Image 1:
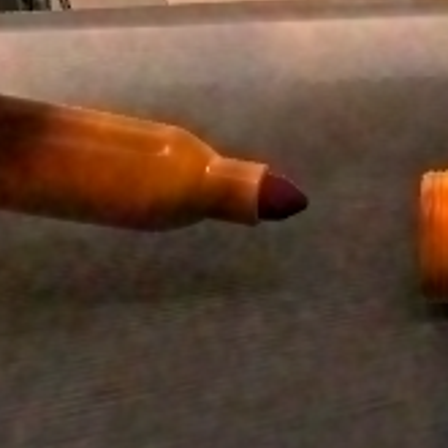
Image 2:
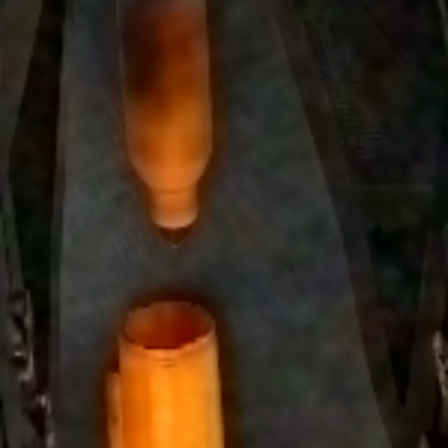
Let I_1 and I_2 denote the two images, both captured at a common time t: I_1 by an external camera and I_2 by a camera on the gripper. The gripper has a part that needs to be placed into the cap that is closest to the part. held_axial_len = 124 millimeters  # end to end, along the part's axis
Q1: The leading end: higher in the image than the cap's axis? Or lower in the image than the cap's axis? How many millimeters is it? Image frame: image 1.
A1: 3.5 mm higher
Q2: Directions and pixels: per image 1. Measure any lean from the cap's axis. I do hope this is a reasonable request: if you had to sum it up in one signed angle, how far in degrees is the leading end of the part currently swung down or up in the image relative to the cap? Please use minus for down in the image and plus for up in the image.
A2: -10°
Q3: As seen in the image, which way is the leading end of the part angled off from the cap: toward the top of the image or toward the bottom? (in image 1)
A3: bottom
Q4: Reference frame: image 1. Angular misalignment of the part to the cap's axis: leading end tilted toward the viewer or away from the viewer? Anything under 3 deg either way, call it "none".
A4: Away
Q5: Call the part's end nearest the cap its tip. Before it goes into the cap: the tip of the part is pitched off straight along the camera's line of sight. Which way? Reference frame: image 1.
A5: Away from the lens
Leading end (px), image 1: [308, 203]
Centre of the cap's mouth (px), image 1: [425, 236]
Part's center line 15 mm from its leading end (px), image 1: [159, 178]
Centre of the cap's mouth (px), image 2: [166, 324]
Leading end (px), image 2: [176, 245]
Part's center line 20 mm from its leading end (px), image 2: [167, 108]
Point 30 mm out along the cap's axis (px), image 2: [152, 103]
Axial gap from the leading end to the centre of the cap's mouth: 12.0 mm
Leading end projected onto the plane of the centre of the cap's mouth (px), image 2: [181, 335]
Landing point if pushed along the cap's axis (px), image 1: [425, 202]
